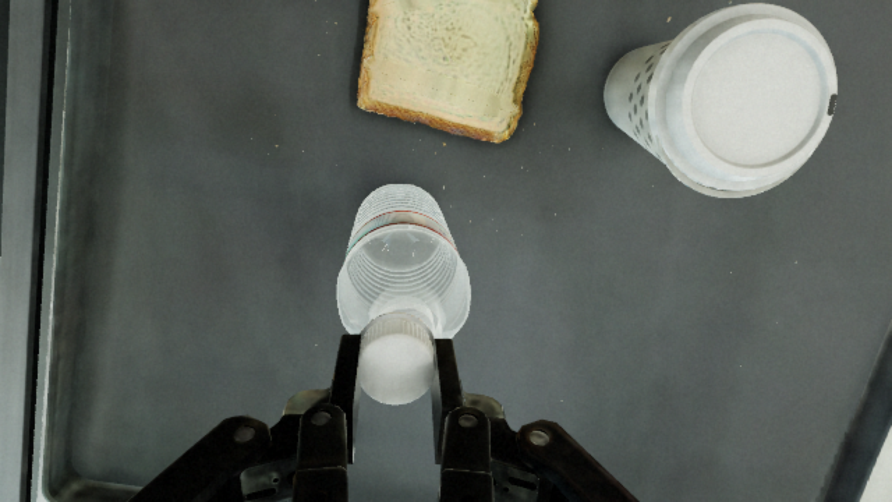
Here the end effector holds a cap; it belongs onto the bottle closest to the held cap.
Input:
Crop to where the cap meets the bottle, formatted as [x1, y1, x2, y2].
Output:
[320, 290, 460, 430]
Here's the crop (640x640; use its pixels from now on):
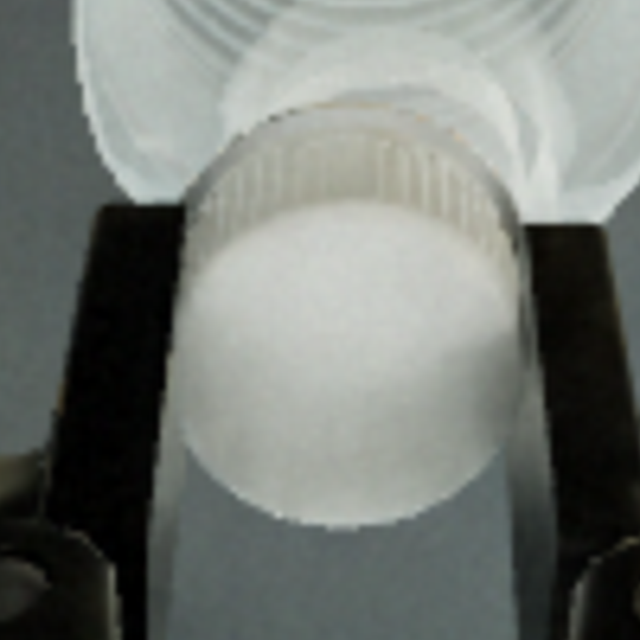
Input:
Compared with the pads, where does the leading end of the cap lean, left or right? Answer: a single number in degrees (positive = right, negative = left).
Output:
-1
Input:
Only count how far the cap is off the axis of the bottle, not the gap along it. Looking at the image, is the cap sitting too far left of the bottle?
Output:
Yes
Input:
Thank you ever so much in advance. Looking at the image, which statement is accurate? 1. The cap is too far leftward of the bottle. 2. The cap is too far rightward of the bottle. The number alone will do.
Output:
1
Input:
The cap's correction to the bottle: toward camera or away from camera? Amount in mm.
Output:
Away from camera, 2.0 mm.
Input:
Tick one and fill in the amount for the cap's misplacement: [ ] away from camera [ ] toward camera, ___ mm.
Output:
Toward camera, 2.0 mm
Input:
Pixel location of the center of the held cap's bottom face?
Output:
(346, 266)
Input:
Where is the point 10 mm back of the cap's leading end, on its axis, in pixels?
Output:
(347, 329)
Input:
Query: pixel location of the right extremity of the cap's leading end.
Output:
(528, 261)
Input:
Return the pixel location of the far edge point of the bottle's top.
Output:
(391, 337)
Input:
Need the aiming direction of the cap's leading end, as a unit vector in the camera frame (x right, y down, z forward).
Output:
[-0.09, -0.29, 0.95]
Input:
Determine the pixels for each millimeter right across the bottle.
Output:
12.5
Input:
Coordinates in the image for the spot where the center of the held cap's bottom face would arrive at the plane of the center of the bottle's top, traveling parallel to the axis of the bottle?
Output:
(347, 189)
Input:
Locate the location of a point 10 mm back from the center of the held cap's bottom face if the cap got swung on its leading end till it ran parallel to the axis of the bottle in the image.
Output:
(345, 325)
